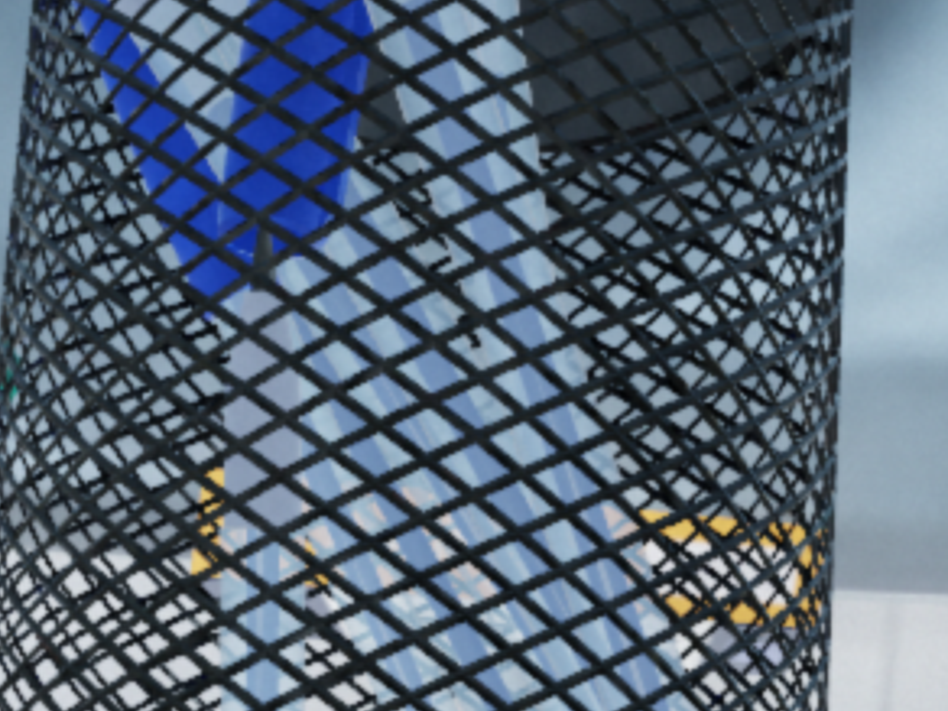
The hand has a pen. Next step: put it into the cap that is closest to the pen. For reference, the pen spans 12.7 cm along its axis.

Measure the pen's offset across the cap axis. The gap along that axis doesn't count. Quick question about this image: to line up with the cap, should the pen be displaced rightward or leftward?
It should be displaced rightward.

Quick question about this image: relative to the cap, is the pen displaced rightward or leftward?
It's displaced leftward.

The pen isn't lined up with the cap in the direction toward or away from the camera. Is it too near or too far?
Too near

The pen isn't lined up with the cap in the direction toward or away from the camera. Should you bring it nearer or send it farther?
Farther

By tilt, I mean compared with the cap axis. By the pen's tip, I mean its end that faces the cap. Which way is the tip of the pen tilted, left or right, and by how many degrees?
Left, 8 degrees

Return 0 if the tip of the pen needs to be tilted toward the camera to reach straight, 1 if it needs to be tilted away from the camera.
1
